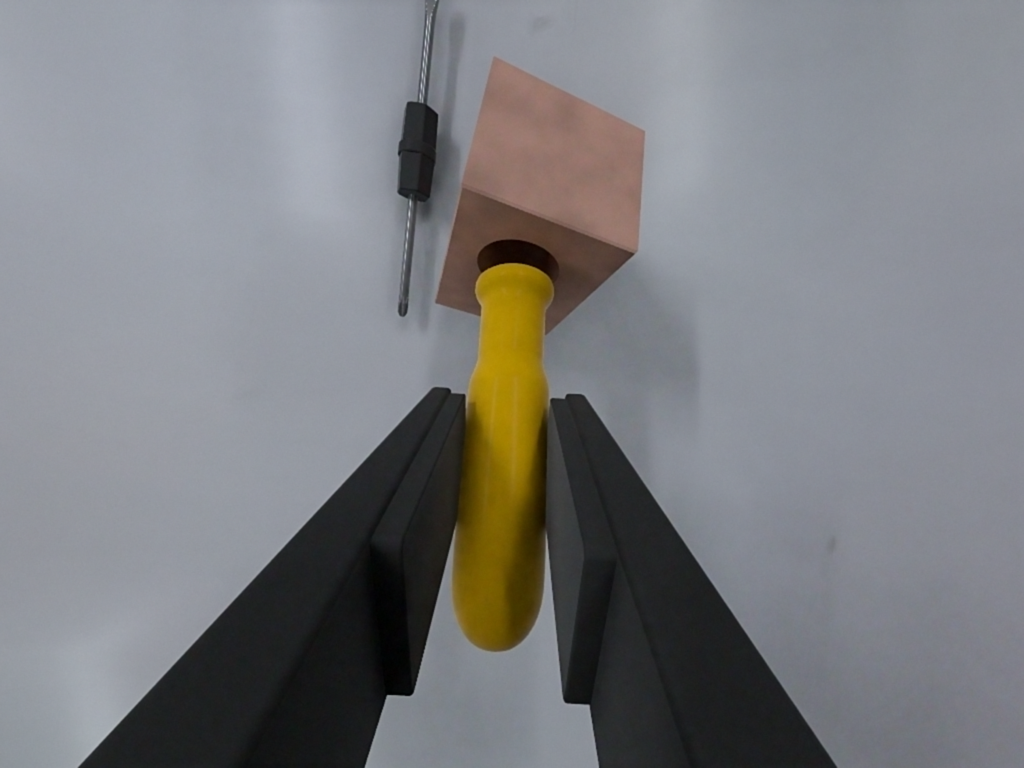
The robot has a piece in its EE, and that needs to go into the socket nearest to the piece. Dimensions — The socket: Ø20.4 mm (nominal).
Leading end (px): [515, 284]
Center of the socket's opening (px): [517, 268]
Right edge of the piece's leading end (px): [553, 288]
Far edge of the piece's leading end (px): [511, 304]
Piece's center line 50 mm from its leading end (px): [502, 495]
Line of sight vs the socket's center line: 55°
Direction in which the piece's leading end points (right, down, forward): [0.05, -0.95, 0.30]
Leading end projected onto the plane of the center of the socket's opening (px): [517, 272]
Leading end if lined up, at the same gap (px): [515, 280]
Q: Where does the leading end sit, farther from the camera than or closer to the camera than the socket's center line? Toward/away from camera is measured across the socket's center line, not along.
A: Farther
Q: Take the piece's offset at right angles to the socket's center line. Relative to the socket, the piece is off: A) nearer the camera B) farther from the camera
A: B
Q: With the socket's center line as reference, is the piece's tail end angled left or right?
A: Right
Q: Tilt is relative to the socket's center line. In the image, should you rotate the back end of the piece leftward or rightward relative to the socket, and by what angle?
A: Leftward, 6°
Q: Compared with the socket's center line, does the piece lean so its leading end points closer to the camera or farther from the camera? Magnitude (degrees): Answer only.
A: Farther, 1°
